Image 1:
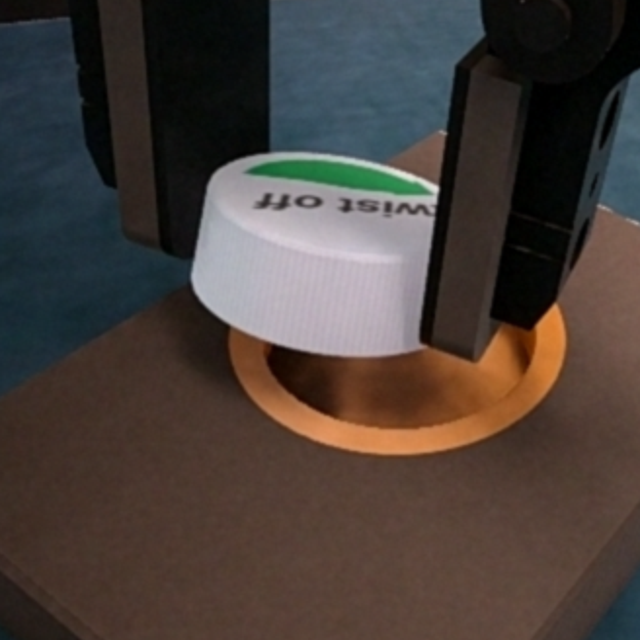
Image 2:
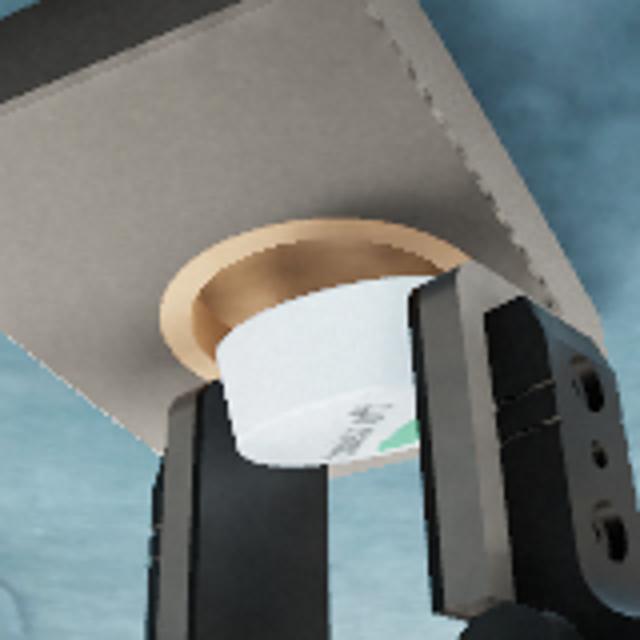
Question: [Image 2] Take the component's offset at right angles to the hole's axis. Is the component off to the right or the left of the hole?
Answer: It's off to the right.

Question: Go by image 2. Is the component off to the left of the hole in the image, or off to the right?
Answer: It's off to the right.

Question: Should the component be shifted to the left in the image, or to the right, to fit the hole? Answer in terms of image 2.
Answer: It should be shifted to the left.

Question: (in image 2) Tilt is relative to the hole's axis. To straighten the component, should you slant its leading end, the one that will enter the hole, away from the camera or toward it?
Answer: away

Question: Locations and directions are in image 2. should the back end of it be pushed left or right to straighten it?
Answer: left

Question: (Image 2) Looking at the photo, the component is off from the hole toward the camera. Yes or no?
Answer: Yes

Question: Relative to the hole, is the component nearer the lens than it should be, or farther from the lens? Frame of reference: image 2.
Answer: Nearer

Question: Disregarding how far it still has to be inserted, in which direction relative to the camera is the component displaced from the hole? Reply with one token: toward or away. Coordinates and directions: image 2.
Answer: toward
